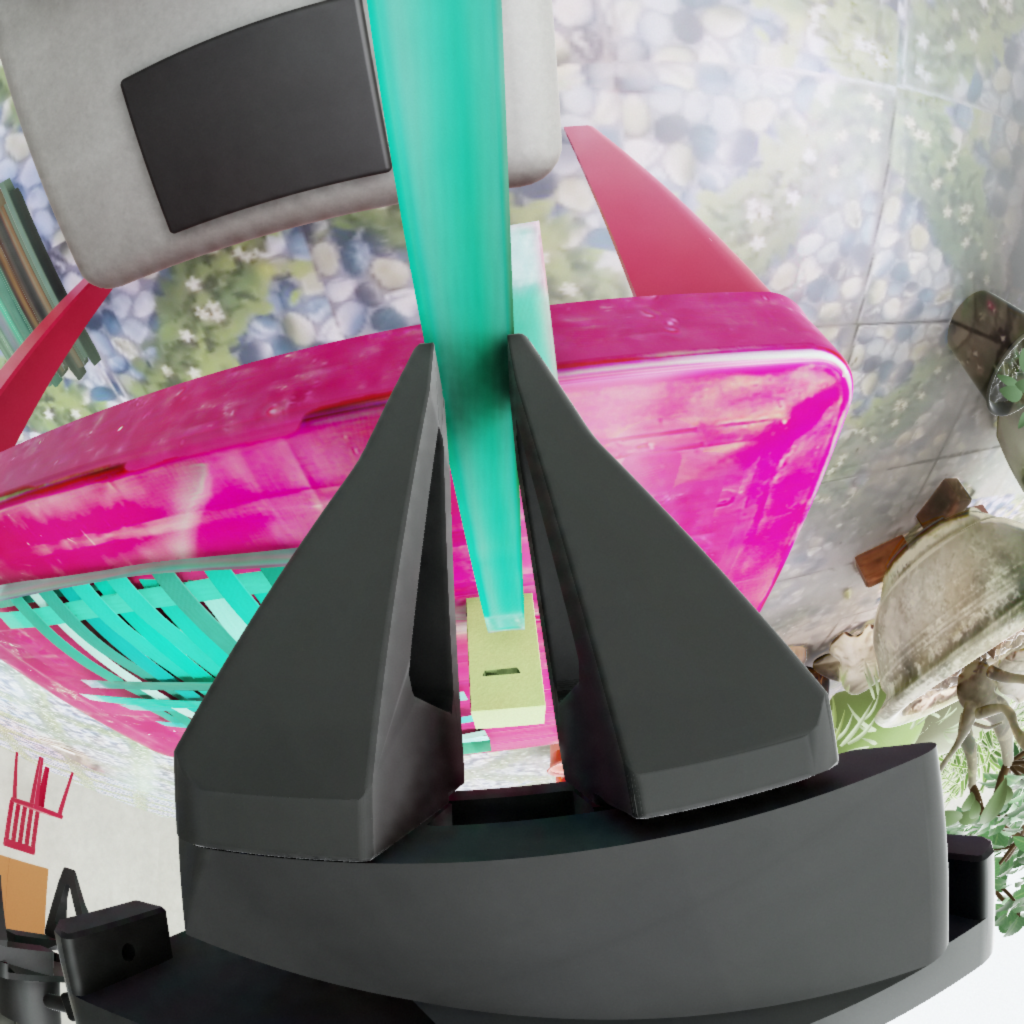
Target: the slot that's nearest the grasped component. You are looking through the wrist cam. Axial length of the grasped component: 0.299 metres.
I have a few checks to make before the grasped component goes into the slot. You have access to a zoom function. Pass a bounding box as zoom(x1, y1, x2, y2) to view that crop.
zoom(420, 550, 600, 730)
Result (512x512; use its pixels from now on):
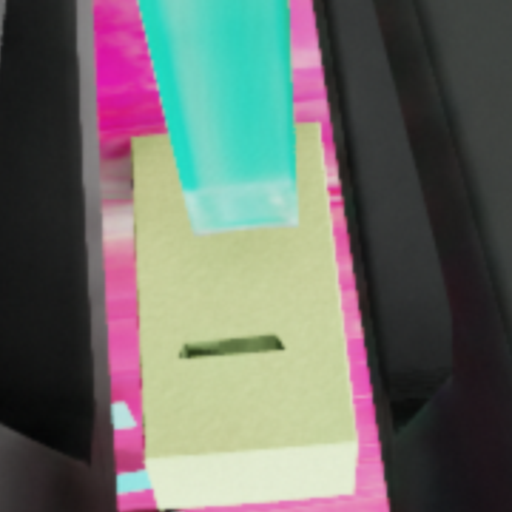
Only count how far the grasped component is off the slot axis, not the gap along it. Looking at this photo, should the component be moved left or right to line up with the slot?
It should be moved left.
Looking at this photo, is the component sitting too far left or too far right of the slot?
It's sitting too far right.
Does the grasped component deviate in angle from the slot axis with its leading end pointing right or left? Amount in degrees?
Right, 1°
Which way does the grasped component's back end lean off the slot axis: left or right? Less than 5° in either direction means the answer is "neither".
neither
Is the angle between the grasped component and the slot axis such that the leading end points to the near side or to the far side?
Far side
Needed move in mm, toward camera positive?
6.0 mm
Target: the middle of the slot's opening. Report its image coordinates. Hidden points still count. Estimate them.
(230, 346)
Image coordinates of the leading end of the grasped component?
(246, 230)
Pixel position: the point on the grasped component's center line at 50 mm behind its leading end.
(229, 94)
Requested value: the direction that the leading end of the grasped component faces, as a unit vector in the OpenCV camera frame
[0.03, 0.52, 0.85]
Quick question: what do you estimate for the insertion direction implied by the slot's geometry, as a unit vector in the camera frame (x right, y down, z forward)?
[0.03, 0.65, 0.76]
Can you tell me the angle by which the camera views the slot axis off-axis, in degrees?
23°
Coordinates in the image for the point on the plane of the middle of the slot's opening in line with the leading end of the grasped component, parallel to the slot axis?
(252, 310)
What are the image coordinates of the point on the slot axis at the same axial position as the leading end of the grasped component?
(222, 269)
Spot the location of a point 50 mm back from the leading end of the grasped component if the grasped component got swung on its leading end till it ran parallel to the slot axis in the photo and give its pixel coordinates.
(230, 37)
